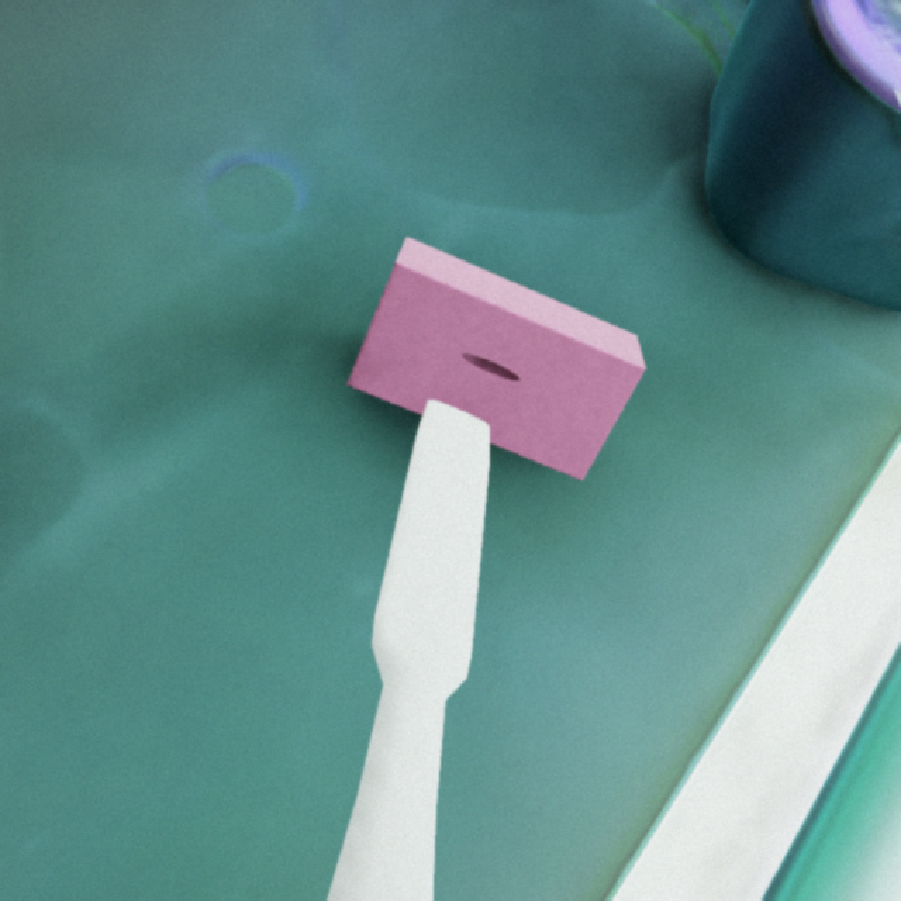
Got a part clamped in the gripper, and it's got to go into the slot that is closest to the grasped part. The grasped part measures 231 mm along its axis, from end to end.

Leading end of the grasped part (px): [459, 411]
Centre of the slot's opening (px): [490, 367]
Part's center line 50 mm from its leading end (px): [444, 512]
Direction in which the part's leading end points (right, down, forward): [0.07, -0.44, 0.89]
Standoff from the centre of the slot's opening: 44 mm
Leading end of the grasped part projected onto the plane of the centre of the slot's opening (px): [469, 346]
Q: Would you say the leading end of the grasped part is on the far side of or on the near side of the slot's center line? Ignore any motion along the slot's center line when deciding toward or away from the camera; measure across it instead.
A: Near side
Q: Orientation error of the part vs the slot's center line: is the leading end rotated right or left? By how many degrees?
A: 0°
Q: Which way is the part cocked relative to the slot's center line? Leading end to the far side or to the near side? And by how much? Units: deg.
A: Far side, 1°
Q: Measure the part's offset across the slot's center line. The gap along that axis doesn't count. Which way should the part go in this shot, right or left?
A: It should go right.
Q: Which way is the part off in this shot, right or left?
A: It's off to the left.
